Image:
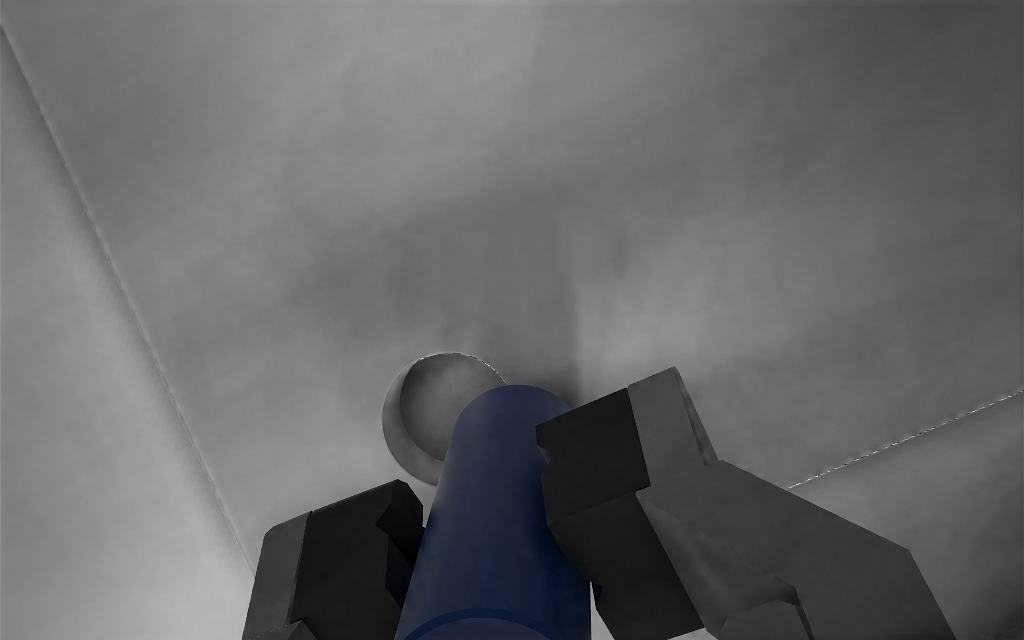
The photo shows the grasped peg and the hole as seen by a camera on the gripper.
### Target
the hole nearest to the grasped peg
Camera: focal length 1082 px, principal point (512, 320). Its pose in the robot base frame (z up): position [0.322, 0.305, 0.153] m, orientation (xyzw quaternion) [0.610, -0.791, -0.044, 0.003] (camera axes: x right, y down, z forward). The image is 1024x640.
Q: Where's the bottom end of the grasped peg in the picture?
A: (518, 446)
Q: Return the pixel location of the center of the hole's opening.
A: (449, 420)
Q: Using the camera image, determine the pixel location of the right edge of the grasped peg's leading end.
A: (587, 447)
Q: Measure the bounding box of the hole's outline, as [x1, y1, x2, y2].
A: [383, 353, 516, 486]
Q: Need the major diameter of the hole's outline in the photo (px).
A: 135 px
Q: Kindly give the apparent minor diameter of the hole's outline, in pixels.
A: 132 px
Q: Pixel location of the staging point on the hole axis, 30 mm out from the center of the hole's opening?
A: (416, 471)
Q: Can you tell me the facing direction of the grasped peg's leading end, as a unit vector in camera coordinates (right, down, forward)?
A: [0.06, -0.29, 0.95]
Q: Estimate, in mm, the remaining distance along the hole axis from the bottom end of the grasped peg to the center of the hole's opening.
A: Can't tell exactly from nearly end-on: roughly 0 to 14 mm. A look from the side would help.
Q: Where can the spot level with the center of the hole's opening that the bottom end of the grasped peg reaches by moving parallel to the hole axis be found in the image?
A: (520, 438)
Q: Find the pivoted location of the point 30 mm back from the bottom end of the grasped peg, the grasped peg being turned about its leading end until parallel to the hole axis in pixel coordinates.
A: (504, 508)
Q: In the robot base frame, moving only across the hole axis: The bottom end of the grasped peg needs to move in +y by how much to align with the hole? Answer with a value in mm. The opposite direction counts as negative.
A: 8.0
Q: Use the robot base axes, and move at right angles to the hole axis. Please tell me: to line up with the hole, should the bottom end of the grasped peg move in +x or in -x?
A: +x
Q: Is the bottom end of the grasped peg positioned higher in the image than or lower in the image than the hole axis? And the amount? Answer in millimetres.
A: Lower, 2.2 mm
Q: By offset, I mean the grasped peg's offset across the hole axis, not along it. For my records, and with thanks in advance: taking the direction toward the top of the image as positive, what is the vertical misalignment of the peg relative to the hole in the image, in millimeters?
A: -2.2 mm
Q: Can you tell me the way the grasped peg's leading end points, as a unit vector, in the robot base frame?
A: [0.21, -0.07, -0.98]
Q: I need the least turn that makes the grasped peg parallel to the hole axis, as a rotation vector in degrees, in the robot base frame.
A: [4, 12, 0]
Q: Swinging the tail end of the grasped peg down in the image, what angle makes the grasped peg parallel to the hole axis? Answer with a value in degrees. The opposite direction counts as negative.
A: -13
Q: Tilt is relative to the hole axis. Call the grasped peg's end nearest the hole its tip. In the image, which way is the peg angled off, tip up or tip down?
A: Tip up
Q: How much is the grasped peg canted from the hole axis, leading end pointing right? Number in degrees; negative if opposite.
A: 0
